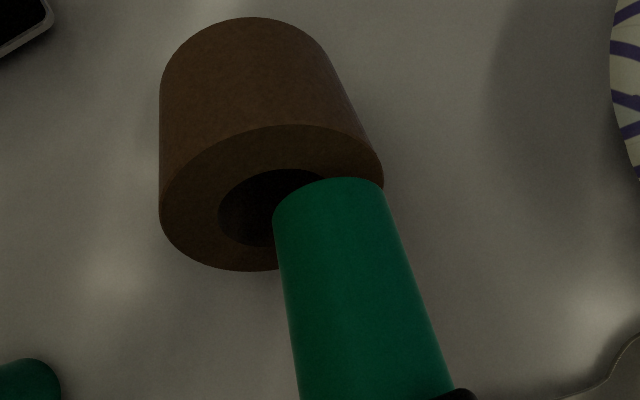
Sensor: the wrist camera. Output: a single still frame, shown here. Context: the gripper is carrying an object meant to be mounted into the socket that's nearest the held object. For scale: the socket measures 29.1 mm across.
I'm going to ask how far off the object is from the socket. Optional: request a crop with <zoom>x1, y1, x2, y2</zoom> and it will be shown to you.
<zoom>170, 10, 560, 400</zoom>
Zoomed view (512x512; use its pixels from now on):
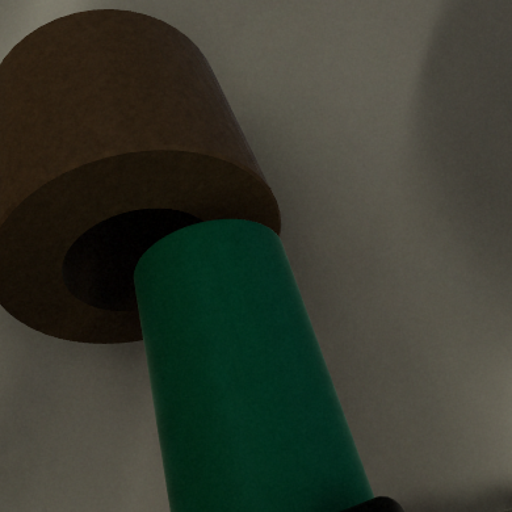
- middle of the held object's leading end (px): (208, 265)
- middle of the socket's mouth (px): (142, 264)
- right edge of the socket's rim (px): (217, 243)
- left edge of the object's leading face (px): (134, 283)
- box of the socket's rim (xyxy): [62, 208, 218, 311]
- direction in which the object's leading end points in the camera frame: [-0.20, -0.80, 0.56]
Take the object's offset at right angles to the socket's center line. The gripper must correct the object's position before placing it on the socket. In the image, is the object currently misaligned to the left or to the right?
To the right
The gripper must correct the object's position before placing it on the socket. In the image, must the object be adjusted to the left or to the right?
To the left
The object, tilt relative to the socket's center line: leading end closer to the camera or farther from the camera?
closer
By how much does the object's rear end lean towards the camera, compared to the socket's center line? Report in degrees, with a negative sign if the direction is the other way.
-4
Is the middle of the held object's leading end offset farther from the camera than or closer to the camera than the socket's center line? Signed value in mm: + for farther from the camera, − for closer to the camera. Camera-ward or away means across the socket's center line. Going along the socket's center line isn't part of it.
2
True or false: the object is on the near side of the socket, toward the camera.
False
